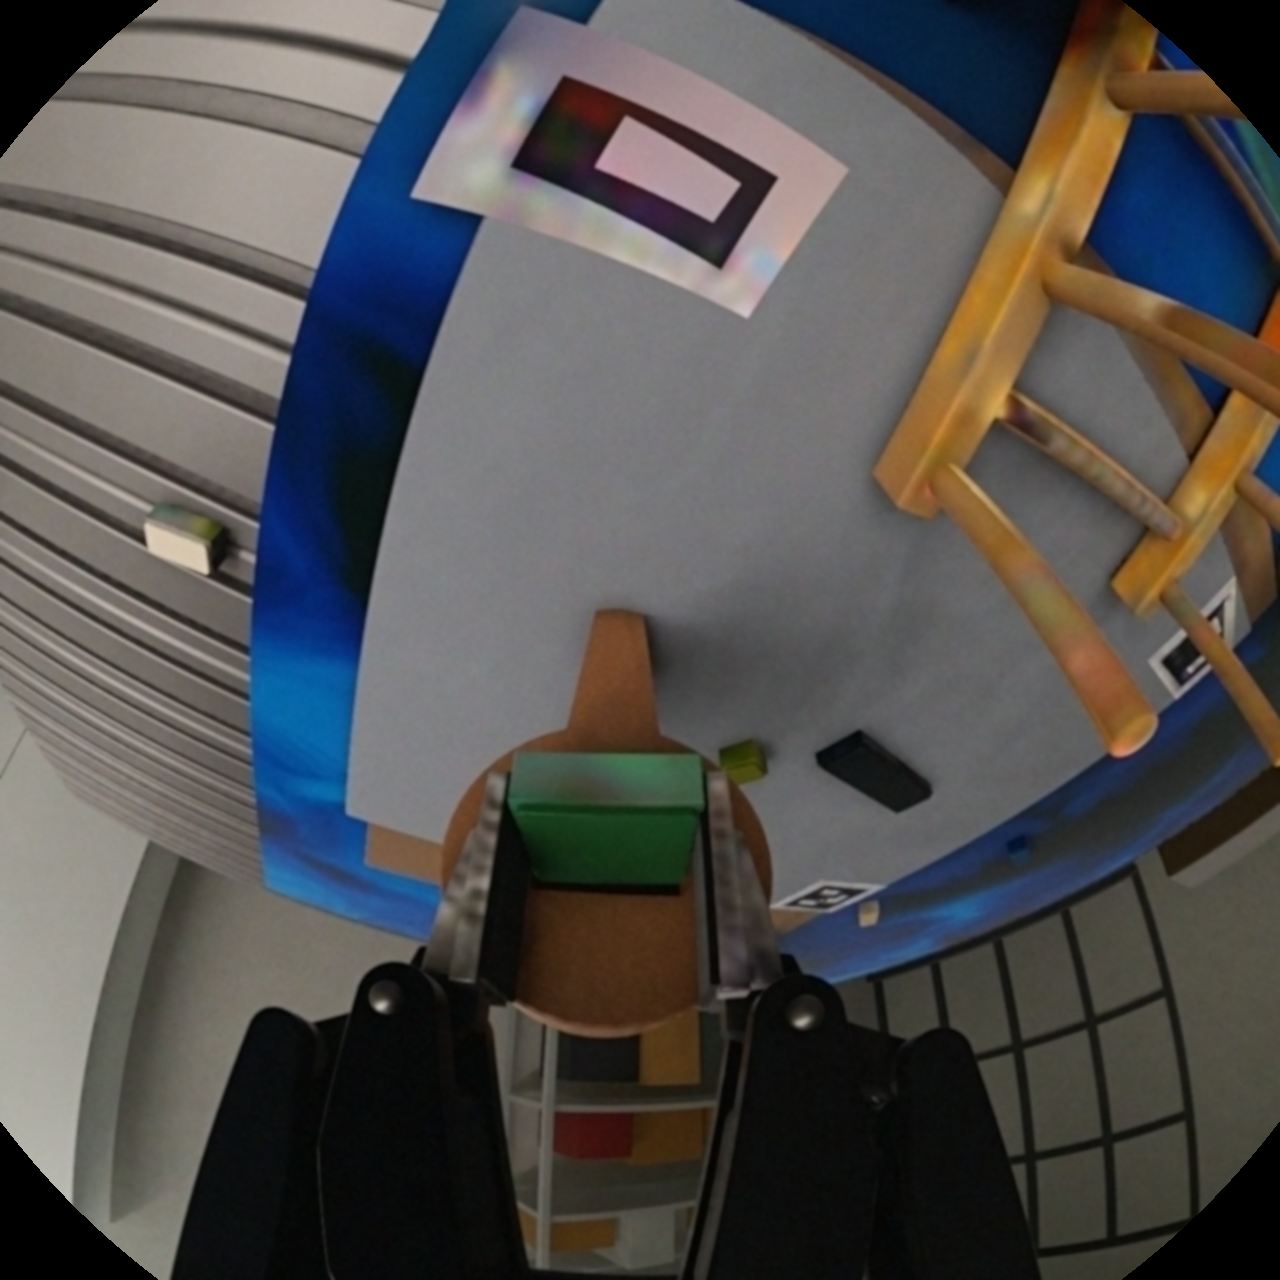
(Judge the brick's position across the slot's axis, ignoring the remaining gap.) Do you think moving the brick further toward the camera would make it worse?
Yes
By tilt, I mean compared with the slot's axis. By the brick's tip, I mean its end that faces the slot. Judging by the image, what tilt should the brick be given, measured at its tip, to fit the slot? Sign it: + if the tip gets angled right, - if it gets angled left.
-4°
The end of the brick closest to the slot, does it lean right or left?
It leans right.
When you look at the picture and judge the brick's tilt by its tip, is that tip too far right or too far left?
The tip is too far right.
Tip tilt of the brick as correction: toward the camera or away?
As correction, the tip should be tilted 2° away from the camera.
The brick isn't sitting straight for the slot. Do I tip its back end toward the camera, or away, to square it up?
Toward
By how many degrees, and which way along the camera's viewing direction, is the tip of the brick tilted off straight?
2° toward the camera
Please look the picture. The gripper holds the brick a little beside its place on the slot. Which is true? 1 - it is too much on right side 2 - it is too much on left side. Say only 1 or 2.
1
